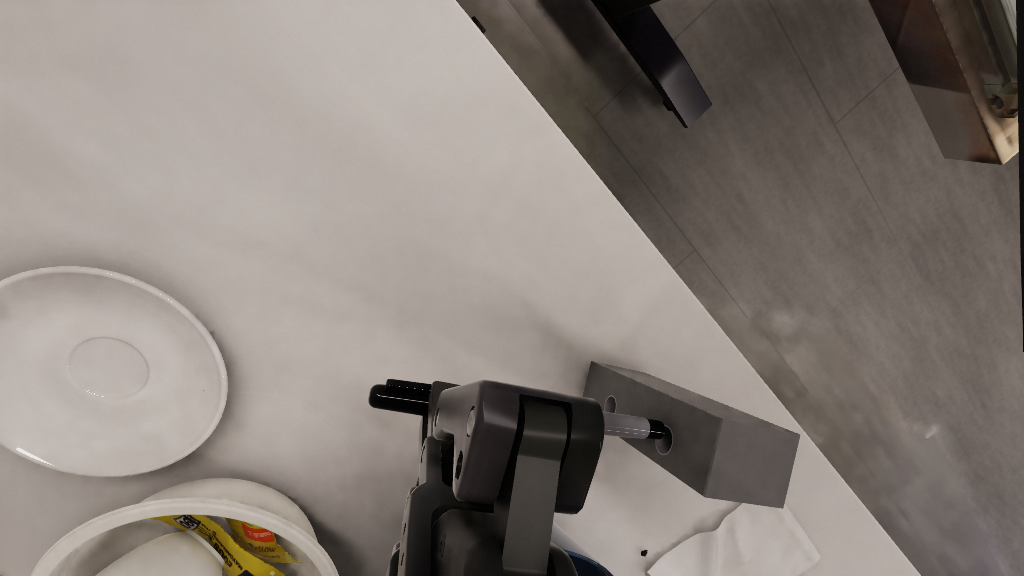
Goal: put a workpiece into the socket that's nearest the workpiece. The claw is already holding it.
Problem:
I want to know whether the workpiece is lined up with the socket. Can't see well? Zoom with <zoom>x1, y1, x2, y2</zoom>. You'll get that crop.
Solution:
<zoom>590, 360, 690, 460</zoom>
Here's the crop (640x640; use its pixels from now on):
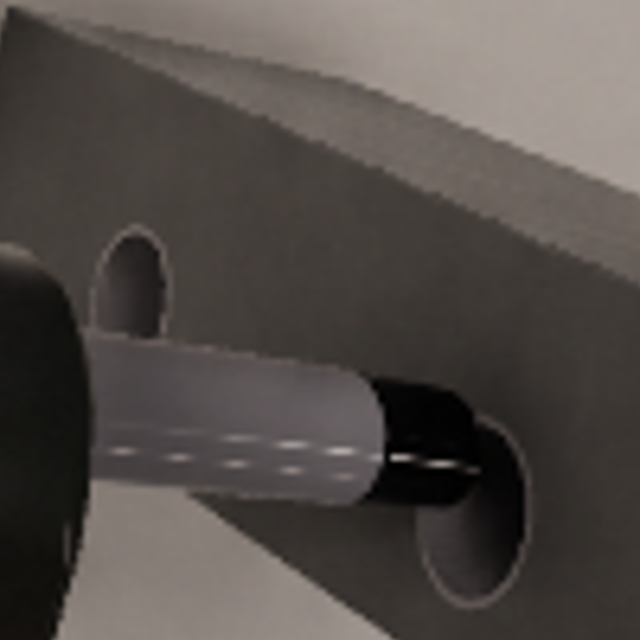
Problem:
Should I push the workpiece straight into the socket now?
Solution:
Not yet. Swing the workpiece's back end 2.9° toward the top of the picture and 3.1° further from the camera, pivoting on its leading end. Shift the workpiece 0.41 cm toward the bottom of the picture and 0.19 cm nearer to the camera. Then push it straight in.
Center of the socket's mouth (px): [473, 510]
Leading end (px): [447, 449]
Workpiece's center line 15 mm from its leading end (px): [281, 429]
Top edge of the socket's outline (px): [481, 423]
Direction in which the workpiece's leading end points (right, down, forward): [0.92, 0.20, 0.34]
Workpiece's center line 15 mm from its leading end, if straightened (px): [276, 417]
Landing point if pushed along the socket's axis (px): [463, 451]
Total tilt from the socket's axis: 4.2°
